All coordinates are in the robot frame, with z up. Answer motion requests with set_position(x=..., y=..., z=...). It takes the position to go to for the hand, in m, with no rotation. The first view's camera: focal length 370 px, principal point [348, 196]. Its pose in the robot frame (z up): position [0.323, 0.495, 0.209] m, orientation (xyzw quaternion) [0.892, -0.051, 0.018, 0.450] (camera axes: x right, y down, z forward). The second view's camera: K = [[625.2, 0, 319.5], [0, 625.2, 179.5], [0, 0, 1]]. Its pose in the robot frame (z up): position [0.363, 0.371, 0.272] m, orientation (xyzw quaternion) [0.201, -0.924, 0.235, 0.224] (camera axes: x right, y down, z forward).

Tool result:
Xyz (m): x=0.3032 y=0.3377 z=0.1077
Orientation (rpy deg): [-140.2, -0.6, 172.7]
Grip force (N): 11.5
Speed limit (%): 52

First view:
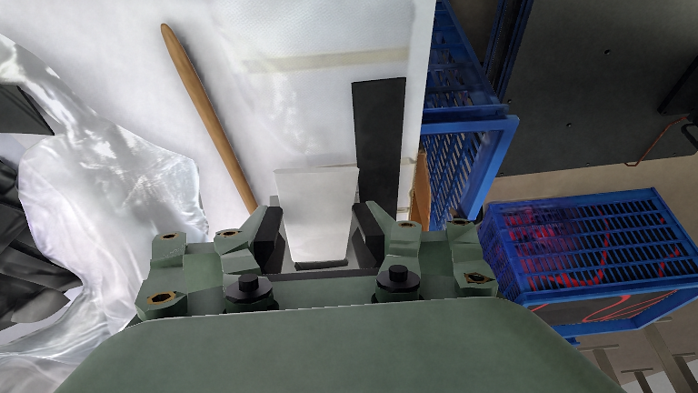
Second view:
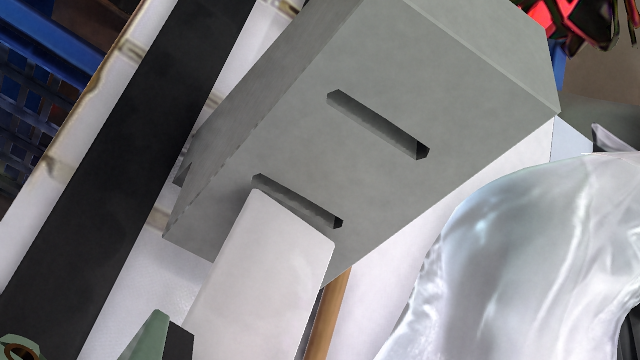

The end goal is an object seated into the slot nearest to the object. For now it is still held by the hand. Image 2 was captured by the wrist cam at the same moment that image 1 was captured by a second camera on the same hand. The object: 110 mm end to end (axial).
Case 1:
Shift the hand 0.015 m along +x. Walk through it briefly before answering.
Now at x=0.3032 y=0.3377 z=0.1077
Move by x=0.0150 y=0.0000 z=0.0000
x: 0.3032 + 0.0150 = 0.3182
y: 0.3377 + 0.0000 = 0.3377
z: 0.1077 + 0.0000 = 0.1077
Answer: set_position(x=0.3182, y=0.3377, z=0.1077)
